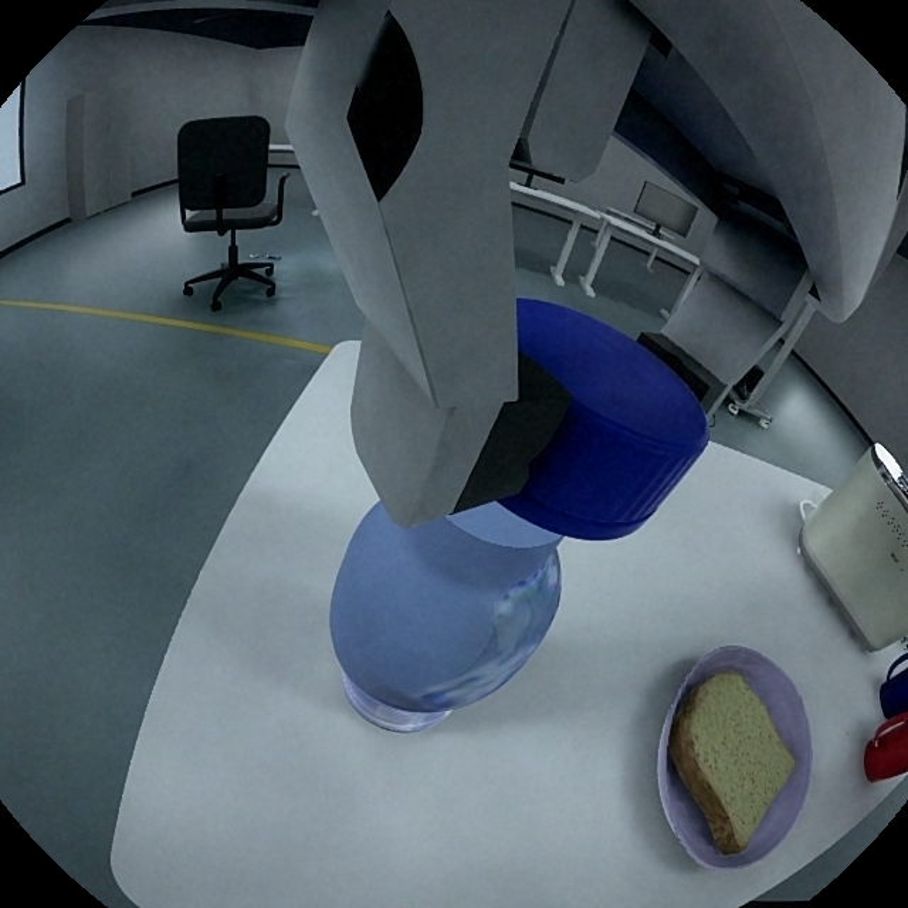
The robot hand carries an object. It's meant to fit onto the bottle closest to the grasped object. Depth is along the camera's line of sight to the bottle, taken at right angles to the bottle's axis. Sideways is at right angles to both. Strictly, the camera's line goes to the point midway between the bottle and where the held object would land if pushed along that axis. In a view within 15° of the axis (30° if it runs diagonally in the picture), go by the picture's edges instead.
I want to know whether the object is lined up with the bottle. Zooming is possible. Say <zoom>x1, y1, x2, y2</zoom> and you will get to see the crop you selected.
<zoom>350, 280, 730, 660</zoom>
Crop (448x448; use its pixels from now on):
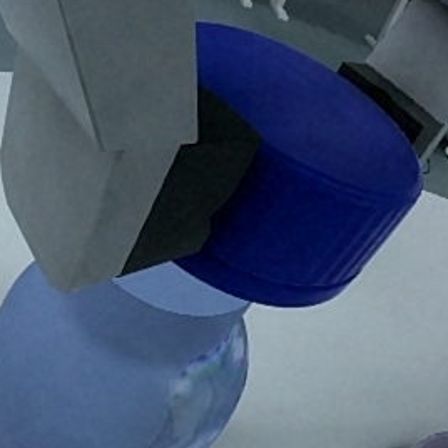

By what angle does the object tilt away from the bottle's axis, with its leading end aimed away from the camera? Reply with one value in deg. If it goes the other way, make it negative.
-3.0

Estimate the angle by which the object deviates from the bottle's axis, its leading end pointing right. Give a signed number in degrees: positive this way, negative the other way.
-1.8

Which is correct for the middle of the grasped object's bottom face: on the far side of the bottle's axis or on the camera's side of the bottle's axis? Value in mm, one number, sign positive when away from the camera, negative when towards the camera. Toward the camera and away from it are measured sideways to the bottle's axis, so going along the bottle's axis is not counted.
-3.5

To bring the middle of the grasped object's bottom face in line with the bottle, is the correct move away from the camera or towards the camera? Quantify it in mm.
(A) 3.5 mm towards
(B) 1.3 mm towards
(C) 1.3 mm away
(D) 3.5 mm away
D

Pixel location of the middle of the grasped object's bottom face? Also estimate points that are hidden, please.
(241, 193)

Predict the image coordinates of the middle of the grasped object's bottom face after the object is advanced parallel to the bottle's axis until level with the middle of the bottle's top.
(203, 262)
